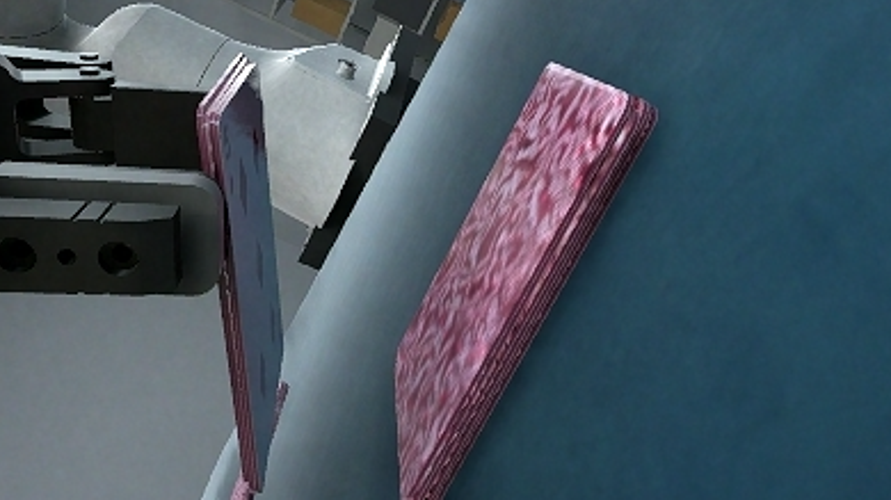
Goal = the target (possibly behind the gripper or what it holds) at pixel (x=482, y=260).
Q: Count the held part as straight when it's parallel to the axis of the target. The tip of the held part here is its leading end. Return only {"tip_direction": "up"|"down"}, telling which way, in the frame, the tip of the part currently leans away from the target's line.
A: {"tip_direction": "up"}
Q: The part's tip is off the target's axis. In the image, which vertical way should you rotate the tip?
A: Down
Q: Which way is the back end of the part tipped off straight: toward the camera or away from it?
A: The back end is tipped away from the camera.
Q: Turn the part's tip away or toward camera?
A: away
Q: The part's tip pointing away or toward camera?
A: toward
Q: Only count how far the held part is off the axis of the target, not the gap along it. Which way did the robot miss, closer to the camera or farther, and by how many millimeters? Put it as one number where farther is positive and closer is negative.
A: +24 mm
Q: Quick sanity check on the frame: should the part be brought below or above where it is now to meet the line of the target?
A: Above
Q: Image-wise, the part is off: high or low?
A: Low
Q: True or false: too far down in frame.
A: True
